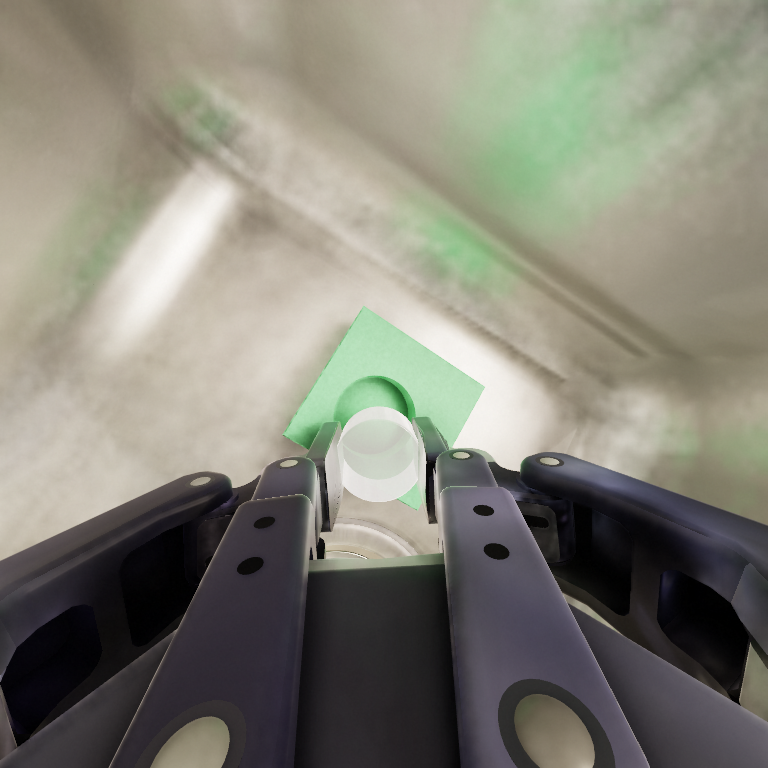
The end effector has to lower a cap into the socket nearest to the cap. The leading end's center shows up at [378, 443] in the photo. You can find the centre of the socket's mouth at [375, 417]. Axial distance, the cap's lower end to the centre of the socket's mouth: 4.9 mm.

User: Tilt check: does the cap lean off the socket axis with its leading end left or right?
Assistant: right
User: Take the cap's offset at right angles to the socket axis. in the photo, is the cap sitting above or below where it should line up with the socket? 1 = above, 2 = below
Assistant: 2
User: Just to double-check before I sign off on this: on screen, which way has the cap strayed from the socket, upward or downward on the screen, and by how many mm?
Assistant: Downward, 10 mm
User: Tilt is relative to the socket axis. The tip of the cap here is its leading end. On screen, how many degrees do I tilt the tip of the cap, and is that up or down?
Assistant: 11°, down
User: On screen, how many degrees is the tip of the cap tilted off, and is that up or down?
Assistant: 11°, up
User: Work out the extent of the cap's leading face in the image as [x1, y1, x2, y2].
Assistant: [340, 406, 416, 479]
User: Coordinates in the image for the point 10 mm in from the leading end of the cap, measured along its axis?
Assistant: [378, 453]
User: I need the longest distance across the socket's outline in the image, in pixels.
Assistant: 84
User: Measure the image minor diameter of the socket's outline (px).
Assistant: 82
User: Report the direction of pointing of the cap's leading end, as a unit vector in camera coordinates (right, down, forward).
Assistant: [-0.01, -0.16, 0.99]
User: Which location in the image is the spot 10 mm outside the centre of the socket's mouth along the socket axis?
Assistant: [380, 419]
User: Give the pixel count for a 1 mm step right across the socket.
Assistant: 2.4
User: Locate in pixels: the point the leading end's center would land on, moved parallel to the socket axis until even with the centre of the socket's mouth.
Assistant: [376, 441]
